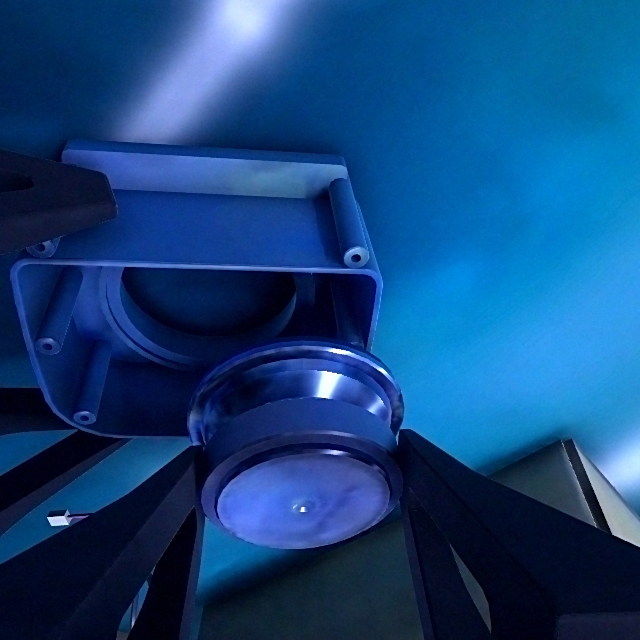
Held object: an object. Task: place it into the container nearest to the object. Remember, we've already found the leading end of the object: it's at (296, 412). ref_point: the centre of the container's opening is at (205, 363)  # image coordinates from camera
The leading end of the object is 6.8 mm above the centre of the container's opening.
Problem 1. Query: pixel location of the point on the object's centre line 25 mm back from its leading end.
(304, 501)

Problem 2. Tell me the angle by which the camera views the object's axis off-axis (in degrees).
50 degrees

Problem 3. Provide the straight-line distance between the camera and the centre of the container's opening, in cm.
14.8 cm

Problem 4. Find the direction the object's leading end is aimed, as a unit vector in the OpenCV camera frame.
[-0.10, -0.66, 0.74]

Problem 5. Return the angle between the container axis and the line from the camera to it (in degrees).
46 degrees

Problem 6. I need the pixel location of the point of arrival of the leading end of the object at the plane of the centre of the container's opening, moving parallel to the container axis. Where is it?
(294, 391)

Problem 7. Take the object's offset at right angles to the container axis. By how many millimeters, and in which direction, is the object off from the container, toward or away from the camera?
11.2 mm away from the camera

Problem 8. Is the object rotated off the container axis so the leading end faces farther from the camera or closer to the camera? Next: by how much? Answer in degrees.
0 degrees

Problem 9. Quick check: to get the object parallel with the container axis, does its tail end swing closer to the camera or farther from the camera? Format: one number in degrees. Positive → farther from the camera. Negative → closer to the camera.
0

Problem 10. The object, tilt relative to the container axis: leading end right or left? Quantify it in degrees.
0 degrees
